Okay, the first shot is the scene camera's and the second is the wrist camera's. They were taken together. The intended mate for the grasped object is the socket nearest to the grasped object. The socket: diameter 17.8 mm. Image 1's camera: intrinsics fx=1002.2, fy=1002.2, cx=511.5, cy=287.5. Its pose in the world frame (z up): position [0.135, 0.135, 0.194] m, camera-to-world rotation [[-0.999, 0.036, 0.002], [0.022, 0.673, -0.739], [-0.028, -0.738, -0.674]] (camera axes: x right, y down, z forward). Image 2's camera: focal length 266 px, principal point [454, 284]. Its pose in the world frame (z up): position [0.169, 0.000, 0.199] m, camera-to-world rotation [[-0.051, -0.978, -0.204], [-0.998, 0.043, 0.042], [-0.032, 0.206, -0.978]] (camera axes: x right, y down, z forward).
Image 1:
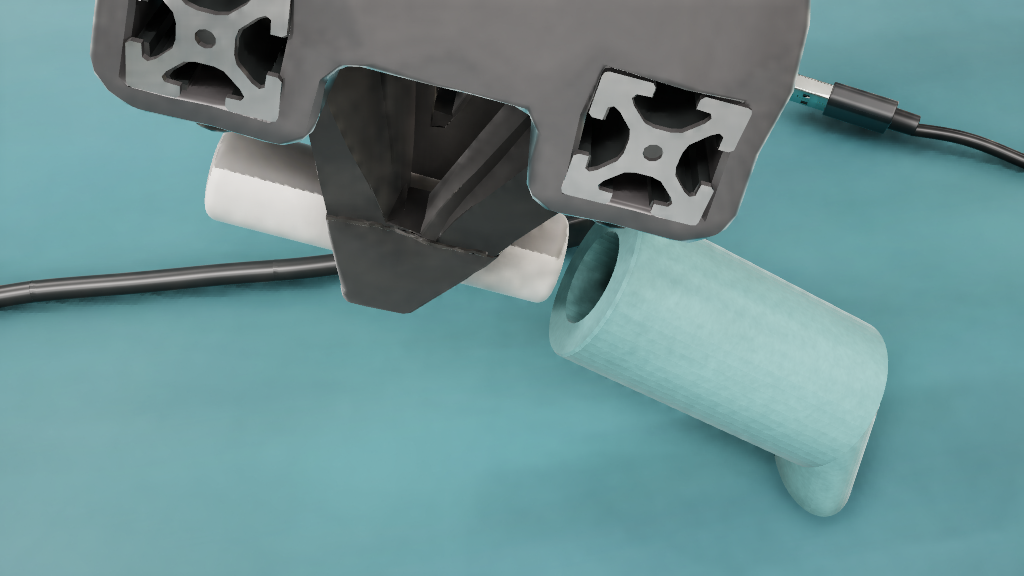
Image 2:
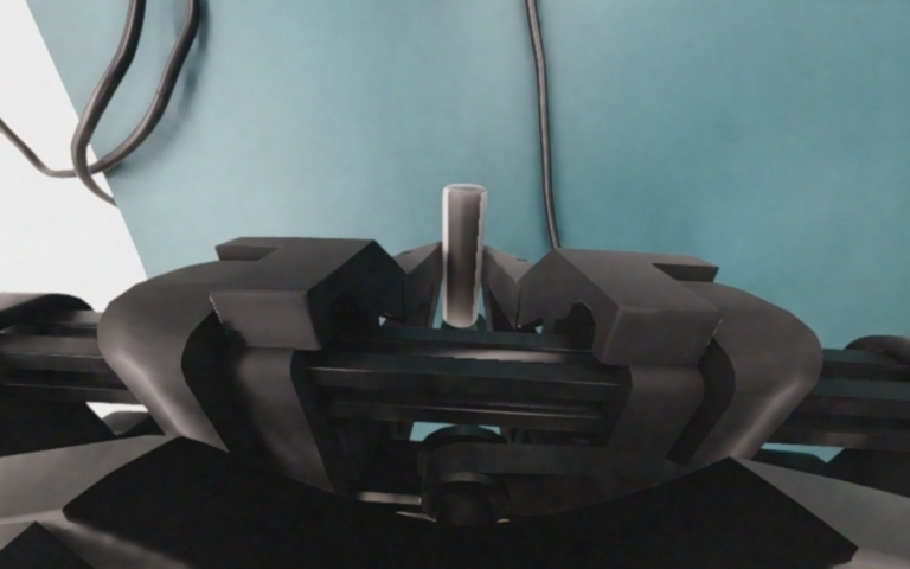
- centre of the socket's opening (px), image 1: [591, 276]
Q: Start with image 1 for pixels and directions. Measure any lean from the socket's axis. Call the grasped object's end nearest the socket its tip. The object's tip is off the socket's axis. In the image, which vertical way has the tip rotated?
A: Up
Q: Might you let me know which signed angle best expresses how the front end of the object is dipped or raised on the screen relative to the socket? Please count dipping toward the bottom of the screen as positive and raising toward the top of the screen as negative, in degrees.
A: -11°
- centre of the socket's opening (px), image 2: [458, 327]
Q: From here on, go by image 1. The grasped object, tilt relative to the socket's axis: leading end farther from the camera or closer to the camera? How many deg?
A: closer, 7 degrees
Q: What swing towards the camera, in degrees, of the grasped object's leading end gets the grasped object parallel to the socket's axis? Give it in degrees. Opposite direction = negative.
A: -7
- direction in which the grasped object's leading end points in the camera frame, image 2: [-0.03, 0.87, 0.50]
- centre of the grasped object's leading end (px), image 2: [460, 318]
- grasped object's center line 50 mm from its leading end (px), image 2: [465, 211]
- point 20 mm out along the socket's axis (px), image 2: [460, 299]
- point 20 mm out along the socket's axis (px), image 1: [491, 227]
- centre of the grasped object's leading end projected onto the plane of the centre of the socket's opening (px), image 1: [590, 276]
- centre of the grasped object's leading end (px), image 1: [557, 260]
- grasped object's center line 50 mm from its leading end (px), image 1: [270, 182]
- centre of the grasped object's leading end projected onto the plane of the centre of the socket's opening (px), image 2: [459, 327]
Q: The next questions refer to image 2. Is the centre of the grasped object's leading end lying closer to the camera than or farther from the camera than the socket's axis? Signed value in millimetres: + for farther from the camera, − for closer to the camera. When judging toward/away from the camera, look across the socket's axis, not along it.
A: 0.3
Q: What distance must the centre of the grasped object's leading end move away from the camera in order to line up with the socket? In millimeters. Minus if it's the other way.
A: -0.3
